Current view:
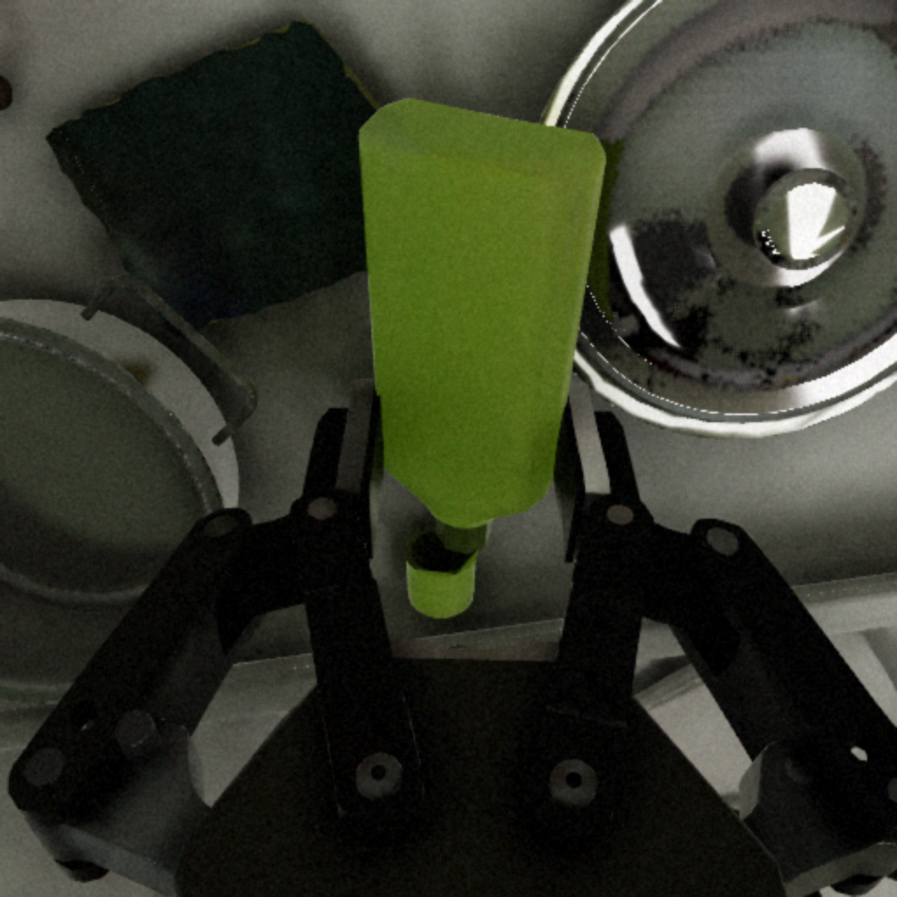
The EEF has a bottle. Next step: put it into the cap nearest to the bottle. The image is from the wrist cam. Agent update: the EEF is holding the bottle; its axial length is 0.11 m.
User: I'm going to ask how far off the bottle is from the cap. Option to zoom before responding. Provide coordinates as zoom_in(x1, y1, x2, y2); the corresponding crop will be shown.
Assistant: zoom_in(290, 340, 600, 650)
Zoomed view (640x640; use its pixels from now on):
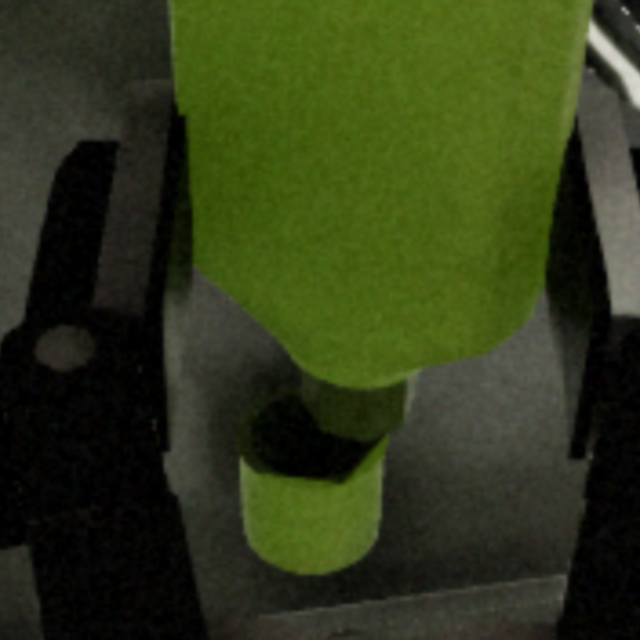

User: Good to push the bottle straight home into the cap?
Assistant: No. Swing the bottle's rear end 11° away from the camera, pivoting on its leading end. Shift the bottle 5.9 mm left and 2.8 mm towards the camera. Then slide it straight in.

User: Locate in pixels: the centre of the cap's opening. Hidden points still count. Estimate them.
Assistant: (311, 434)

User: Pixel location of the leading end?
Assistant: (358, 395)

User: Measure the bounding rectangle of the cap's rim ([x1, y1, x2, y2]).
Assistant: [248, 393, 374, 478]

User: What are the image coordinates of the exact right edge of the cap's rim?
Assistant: (375, 435)

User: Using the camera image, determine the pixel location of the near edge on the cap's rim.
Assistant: (310, 479)

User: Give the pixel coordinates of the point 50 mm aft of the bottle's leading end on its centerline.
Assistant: (371, 113)

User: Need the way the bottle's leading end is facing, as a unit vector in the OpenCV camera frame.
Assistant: [-0.01, 0.68, 0.73]

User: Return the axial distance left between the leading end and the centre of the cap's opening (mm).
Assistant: 4.3 mm

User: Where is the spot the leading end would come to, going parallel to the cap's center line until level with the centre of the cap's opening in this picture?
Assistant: (357, 420)

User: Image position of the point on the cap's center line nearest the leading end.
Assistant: (311, 409)
